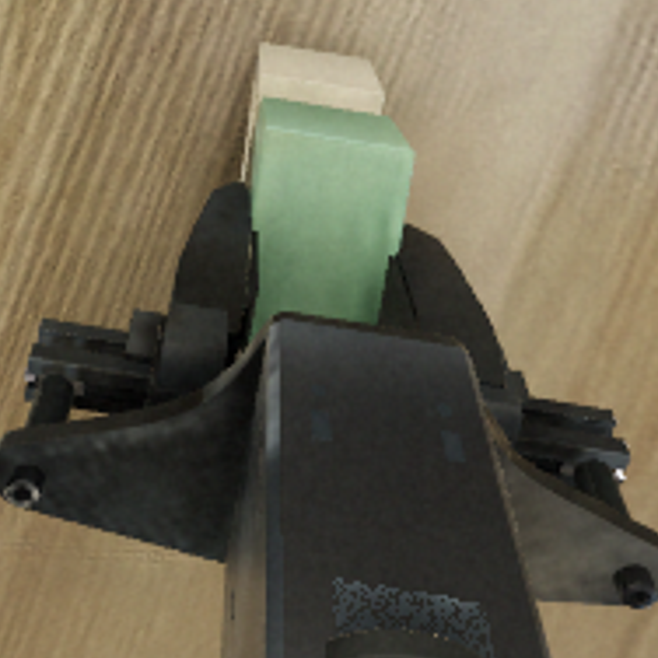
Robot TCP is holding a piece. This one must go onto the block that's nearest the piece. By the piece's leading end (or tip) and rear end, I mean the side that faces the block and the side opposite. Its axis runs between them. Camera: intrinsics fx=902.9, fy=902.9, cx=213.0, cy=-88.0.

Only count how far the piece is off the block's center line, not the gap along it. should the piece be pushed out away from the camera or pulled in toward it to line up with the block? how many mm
pulled in toward the camera, 4.2 mm
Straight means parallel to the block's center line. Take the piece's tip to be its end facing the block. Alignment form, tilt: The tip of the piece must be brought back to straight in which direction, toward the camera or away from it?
The tip must be brought back 5° toward the camera.
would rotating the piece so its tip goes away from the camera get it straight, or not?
no
